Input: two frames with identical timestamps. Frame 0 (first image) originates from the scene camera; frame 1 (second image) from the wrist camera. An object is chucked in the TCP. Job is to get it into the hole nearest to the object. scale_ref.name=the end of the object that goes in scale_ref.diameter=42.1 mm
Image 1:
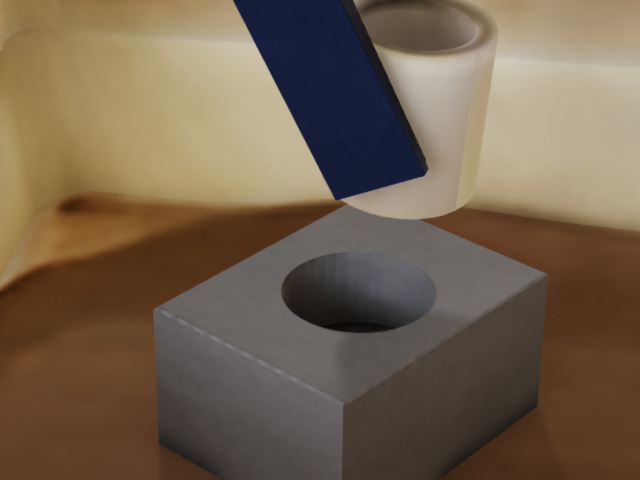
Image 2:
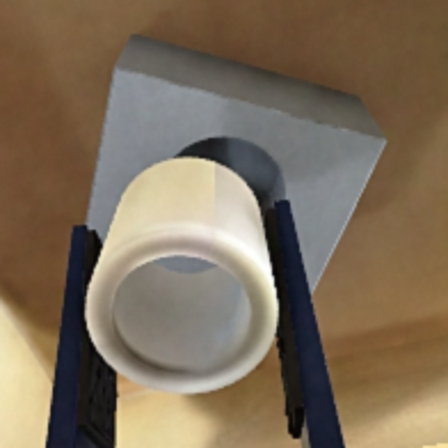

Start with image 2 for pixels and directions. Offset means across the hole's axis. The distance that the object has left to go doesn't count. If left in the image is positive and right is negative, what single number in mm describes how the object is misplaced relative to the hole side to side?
+10 mm
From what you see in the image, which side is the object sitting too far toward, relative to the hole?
The left
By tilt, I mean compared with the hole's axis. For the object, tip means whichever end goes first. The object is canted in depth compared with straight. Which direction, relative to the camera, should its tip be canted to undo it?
Toward the camera
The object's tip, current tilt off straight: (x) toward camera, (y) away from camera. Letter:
y
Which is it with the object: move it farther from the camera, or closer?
Move it farther from the camera, 6 mm.
